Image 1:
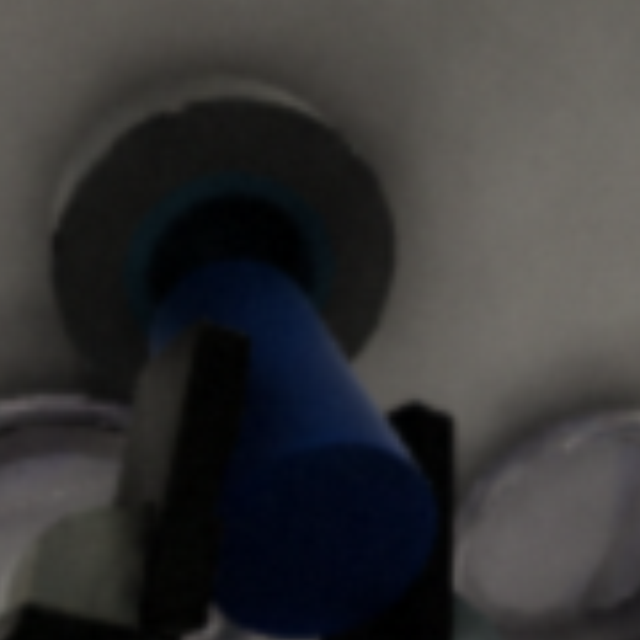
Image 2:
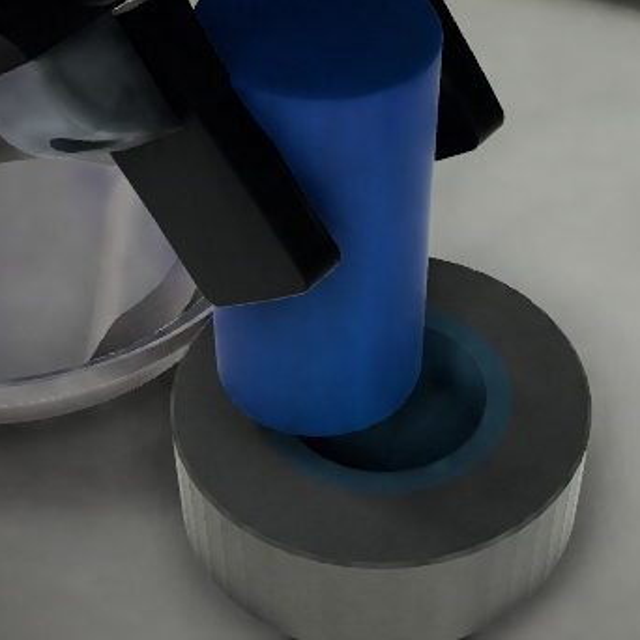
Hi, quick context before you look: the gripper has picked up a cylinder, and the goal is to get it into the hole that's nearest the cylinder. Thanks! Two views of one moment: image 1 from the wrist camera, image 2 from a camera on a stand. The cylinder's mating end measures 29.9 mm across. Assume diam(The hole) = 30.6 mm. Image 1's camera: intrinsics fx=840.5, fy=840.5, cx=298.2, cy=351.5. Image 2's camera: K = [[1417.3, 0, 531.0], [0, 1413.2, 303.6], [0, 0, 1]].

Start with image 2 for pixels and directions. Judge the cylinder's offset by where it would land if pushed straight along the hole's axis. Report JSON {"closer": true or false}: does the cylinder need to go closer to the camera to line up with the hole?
{"closer": true}
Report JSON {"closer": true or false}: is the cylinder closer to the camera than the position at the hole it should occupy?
{"closer": false}
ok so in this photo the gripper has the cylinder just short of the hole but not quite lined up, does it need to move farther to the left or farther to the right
farther to the right
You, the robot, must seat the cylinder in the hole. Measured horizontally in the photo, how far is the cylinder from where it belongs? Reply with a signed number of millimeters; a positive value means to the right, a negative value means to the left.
-9 mm
